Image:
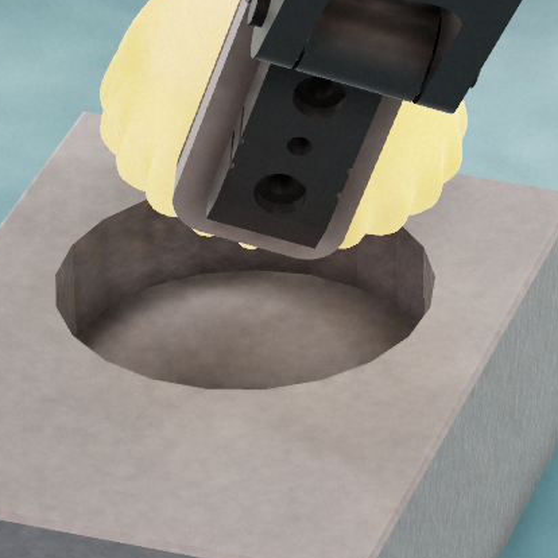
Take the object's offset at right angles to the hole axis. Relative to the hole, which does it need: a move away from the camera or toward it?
toward
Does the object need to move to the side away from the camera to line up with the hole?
No
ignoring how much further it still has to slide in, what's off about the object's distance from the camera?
it's too far
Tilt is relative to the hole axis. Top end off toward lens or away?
toward
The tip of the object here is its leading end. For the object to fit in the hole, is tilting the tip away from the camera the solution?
No
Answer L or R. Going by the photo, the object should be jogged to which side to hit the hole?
L
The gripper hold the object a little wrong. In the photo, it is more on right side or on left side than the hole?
Right side
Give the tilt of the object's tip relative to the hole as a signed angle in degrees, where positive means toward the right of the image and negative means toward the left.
-6°
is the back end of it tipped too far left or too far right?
right
